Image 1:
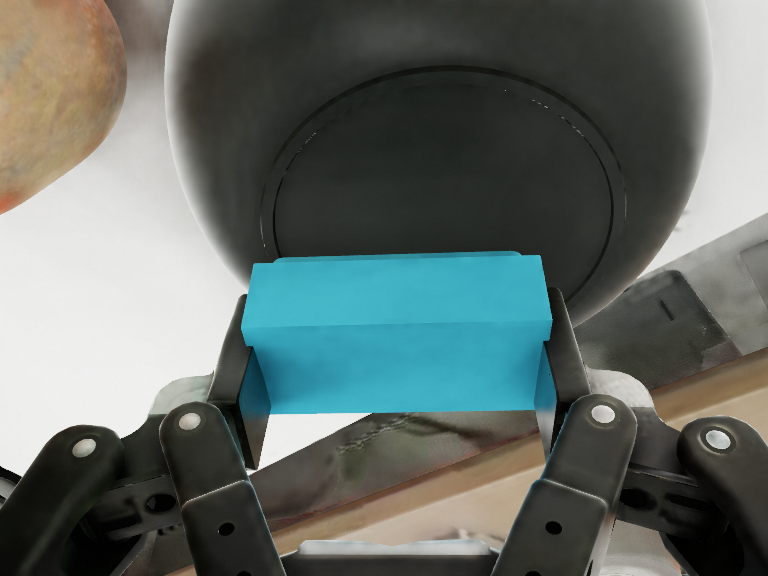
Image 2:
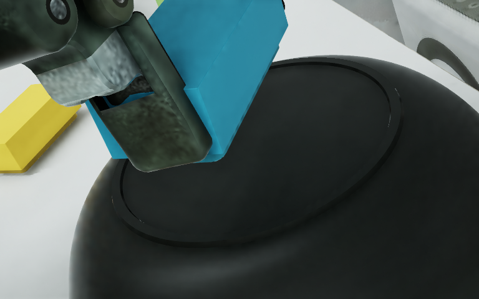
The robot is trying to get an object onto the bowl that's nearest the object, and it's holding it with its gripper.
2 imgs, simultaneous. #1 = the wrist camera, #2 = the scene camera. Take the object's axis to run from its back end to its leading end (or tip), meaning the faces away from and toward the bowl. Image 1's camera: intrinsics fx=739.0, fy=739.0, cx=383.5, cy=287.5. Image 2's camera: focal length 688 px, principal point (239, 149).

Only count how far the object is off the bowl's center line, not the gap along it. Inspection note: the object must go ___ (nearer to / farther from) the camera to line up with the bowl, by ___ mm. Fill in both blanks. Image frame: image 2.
Farther from, 9.4 mm
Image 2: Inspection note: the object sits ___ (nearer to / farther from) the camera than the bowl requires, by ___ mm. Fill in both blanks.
Nearer to, 9.4 mm
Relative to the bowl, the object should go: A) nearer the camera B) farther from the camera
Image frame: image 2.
B
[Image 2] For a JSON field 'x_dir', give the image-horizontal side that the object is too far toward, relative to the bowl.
left
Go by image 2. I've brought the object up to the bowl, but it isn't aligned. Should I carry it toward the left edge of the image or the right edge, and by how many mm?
The right edge, 6.3 mm
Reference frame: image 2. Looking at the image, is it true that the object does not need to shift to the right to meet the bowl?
No
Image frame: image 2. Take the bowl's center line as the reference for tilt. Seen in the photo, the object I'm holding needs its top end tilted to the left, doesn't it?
Yes
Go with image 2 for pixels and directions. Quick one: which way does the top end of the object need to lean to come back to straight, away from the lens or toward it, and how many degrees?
Away from the lens, 2°
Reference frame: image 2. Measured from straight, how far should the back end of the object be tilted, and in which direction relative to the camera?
2°, away from the camera
